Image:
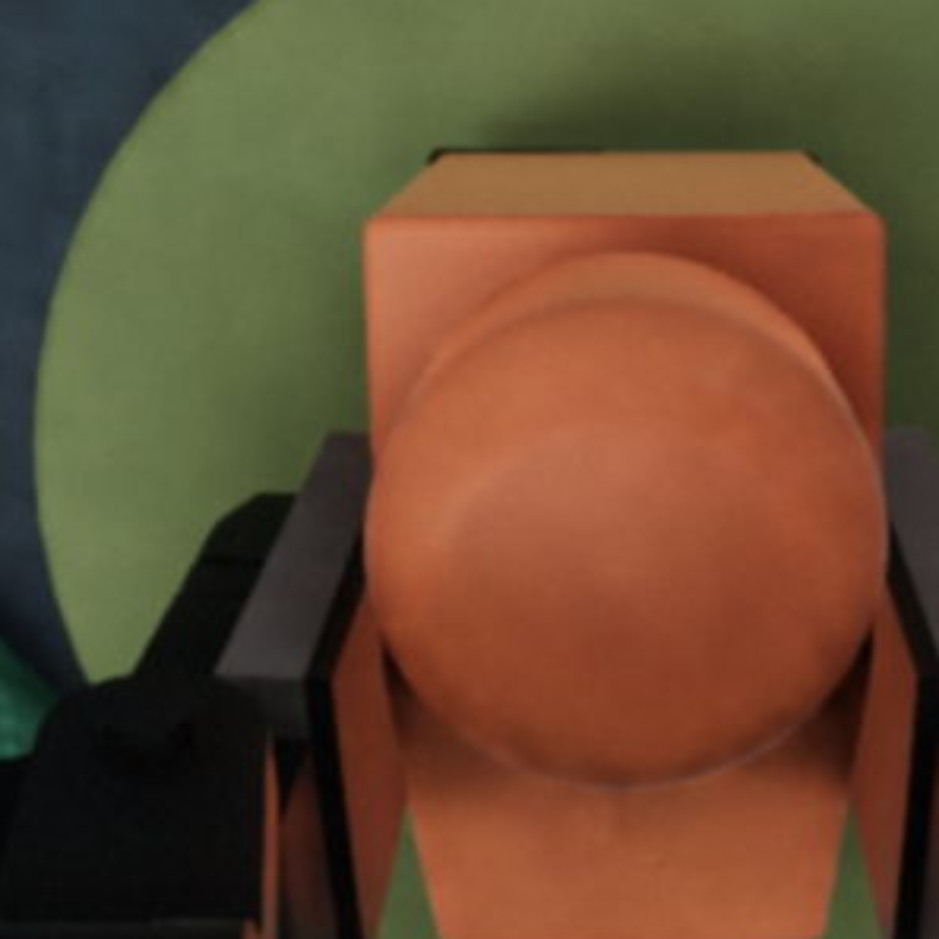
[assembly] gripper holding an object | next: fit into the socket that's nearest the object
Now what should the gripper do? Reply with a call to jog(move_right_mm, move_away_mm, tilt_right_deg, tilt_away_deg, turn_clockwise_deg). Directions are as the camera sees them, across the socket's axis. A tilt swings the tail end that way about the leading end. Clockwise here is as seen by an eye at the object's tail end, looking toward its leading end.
jog(-0.7, 1.6, -3, 0, 1)
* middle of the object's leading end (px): (629, 520)
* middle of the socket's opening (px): (621, 520)
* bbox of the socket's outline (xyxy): [426, 148, 819, 845]
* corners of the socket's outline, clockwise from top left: (426, 148), (819, 151), (801, 845), (445, 833)
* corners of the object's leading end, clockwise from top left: (437, 152), (814, 149), (804, 834), (464, 836)
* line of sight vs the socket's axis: 19°
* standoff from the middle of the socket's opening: 4 mm
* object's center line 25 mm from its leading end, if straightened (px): (605, 629)
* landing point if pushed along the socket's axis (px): (632, 506)
